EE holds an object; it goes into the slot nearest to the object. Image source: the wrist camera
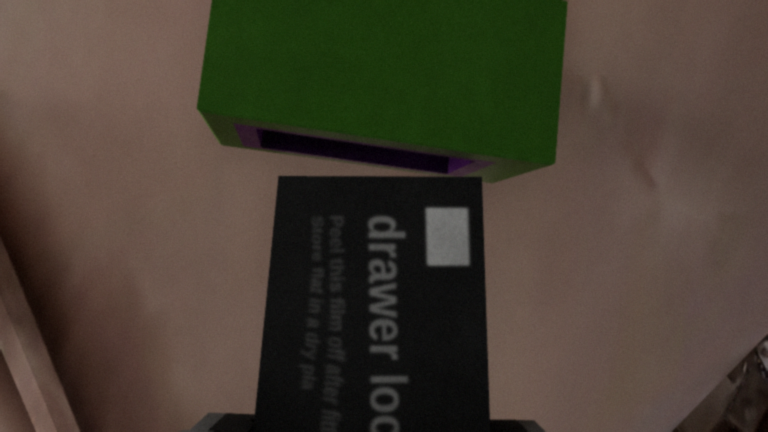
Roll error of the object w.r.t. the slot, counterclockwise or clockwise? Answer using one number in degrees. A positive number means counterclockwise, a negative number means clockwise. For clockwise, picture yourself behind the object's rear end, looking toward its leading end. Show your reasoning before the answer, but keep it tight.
Across its leading end, its midline runs from [285, 176] to [474, 182]
Matched to the slot, that would run from [283, 174] to [469, 184]
So it's rolled about 10° counterclockwise
Answer: 10

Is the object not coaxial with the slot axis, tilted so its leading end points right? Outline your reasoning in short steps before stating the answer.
Leading end at [380, 179]
50 mm back along its center line: [375, 359]
If it were straight, that would be at [361, 358]
The difference has a component of 14.5 px right
At about 3.63 px/mm, that's 14.5 / 3.63 = 4.0 mm
Its rear end leans asin(4.0 / 50) = 5° that way, so its leading end points left
Answer: no

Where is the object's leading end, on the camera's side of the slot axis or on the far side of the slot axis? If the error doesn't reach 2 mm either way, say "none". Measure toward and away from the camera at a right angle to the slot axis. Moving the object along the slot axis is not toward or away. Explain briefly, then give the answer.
Leading end at [380, 179], slot at [363, 154]
Gap along the axis ≈ 7.9 mm
Pushed straight in, it lands at [383, 152]
Its miss has a component of 3.6 px towards the camera
Scale that way ≈ 0.72 px/mm
Offset = 3.6 / 0.72 = 5.0 mm
Answer: camera's side

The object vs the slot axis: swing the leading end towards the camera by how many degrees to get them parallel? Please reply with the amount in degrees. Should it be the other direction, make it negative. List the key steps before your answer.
If it were straight, the object would be seen about 81° from end-on
It's seen about 81° from end-on
Its rear end leans 81 - 81 = 0°
Answer: 0
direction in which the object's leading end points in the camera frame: [0.02, -1.00, 0.09]
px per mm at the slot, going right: 3.4
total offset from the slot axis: 7.5 mm
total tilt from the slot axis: 5°
